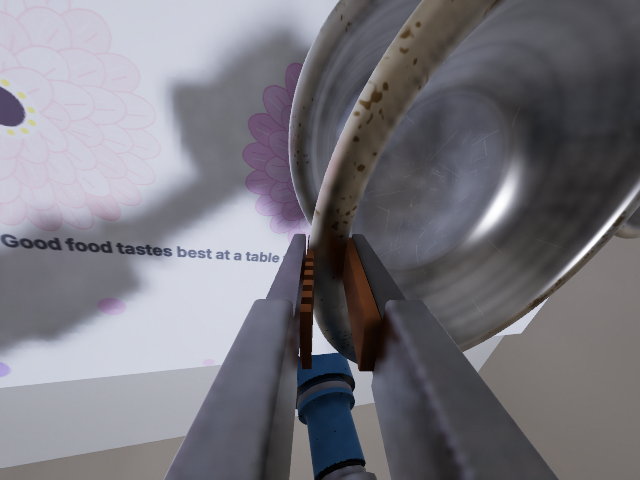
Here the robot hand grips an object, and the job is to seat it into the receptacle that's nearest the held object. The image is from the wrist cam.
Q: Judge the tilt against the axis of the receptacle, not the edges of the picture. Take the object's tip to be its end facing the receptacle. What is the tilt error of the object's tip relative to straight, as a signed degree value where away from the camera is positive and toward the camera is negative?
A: -6.9°
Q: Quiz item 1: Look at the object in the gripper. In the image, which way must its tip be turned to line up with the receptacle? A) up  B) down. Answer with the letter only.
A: B
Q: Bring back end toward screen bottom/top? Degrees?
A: Toward screen top, 2.1°
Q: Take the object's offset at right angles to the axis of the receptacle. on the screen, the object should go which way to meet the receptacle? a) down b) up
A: b
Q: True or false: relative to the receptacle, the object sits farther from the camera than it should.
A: False
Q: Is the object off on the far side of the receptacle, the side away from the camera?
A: No
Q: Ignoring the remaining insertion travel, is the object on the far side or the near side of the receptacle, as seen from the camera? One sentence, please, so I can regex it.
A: It is on the near side.
